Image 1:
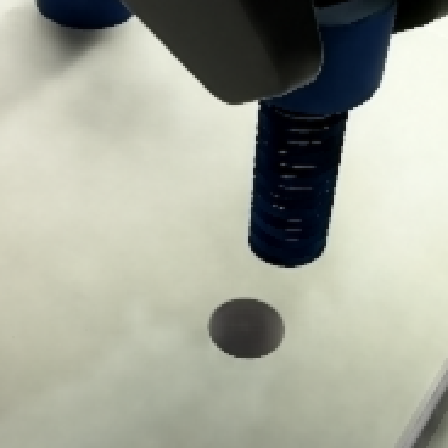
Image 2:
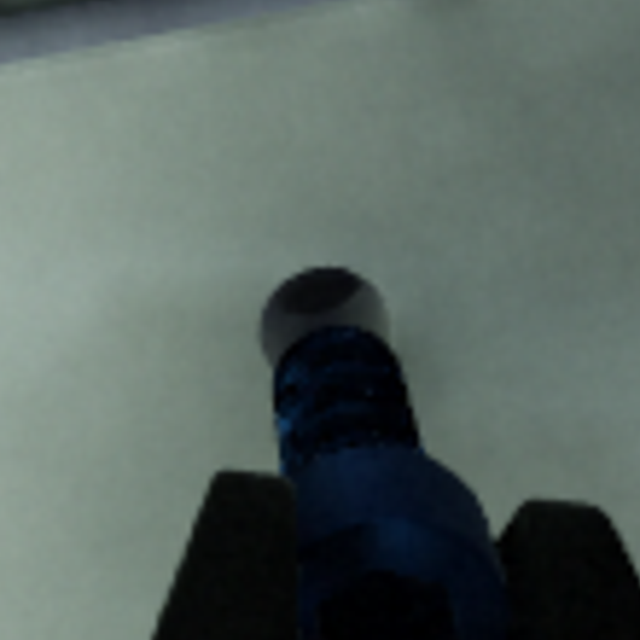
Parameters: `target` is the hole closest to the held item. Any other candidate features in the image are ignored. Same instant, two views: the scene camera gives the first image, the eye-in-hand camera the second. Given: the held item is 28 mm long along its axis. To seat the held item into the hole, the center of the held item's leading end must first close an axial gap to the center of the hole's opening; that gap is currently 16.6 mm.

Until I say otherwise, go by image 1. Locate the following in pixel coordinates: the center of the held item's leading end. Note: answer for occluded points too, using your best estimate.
(287, 242)

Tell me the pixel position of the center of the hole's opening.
(246, 327)

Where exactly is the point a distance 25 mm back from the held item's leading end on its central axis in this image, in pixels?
(314, 21)

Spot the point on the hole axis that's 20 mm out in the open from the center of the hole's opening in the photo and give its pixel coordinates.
(260, 205)

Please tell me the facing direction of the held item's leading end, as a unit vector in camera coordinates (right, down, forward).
[-0.09, 0.64, 0.76]

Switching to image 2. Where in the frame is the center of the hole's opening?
(326, 329)

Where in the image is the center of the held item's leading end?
(336, 382)

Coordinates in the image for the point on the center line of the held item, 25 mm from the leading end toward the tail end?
(379, 598)

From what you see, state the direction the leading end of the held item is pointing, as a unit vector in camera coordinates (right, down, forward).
[-0.03, -0.28, 0.96]

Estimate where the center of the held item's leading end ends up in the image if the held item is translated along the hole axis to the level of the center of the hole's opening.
(314, 284)

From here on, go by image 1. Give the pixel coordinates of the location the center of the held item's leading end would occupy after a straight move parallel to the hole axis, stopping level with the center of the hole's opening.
(272, 339)

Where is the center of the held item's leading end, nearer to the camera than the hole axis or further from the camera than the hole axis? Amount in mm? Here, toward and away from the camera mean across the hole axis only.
Nearer, 1.3 mm

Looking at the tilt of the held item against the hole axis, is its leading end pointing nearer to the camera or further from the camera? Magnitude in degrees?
Nearer, 1.4°

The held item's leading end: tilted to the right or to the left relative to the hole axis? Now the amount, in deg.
Right, 1.2°
